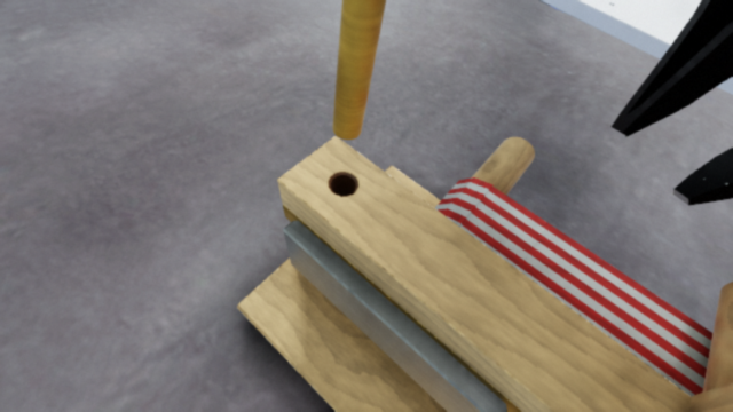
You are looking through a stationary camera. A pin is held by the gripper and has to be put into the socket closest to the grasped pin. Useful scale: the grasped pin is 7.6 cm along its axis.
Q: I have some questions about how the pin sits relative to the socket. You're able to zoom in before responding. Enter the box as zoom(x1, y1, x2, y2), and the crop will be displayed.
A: zoom(200, 0, 460, 260)
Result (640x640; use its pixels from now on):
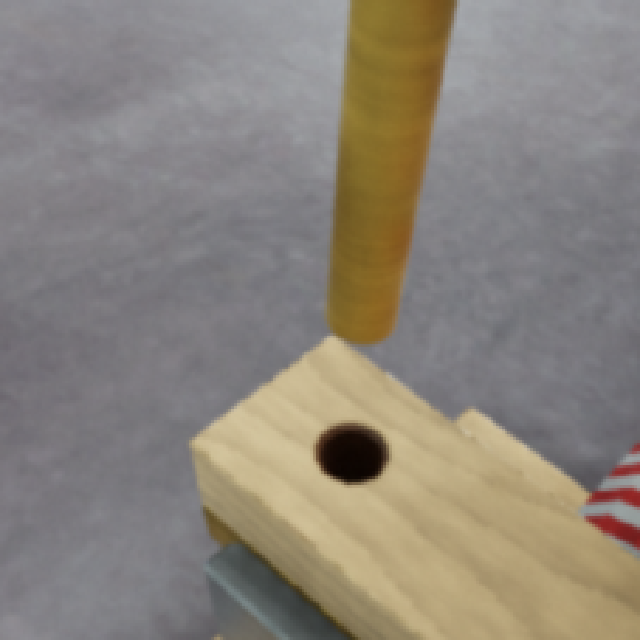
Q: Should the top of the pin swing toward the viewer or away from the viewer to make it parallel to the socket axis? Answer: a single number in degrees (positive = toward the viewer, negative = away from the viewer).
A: -2.4
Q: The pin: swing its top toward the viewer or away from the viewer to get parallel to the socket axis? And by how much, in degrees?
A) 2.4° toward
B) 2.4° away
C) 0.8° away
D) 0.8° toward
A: B
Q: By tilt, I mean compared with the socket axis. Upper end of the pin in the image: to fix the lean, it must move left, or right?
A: left
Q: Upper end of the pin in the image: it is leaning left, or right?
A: right
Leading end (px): [359, 328]
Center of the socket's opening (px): [352, 452]
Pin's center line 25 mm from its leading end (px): [398, 38]
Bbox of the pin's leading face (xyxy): [324, 301, 394, 355]
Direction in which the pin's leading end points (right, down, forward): [-0.14, 0.48, 0.86]
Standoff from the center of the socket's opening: 18.2 mm
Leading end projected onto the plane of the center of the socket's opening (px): [349, 451]
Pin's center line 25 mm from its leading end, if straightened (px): [382, 26]
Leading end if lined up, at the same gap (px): [362, 328]
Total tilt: 3.2°
